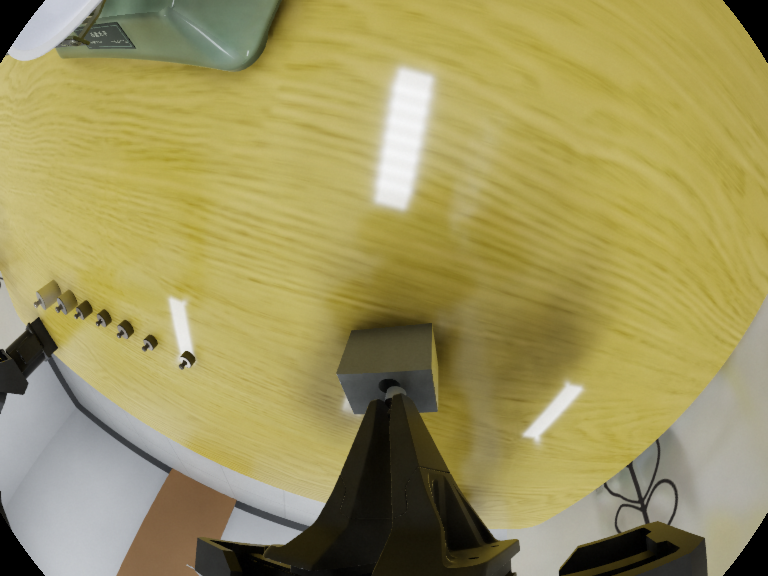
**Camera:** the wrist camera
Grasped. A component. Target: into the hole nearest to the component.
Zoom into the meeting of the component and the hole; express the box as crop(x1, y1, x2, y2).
crop(350, 330, 450, 430)
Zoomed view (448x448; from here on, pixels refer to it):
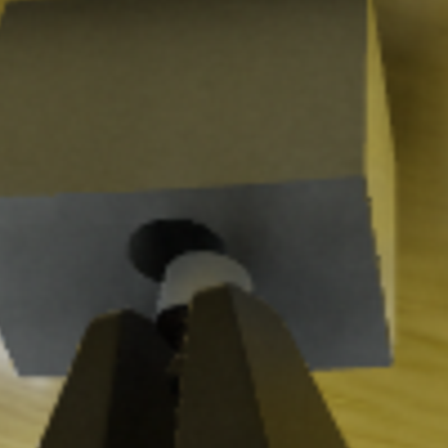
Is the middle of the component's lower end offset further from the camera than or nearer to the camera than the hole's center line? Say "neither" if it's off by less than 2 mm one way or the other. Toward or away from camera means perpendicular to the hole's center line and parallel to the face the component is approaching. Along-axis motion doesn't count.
neither
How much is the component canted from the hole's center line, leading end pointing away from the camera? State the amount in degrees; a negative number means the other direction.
-1.4
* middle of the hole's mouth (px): (177, 253)
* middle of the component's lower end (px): (209, 277)
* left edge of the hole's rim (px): (126, 246)
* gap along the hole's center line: 2 mm
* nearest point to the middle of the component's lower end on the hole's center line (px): (175, 268)
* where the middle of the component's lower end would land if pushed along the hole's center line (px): (211, 263)
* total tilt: 3.0°
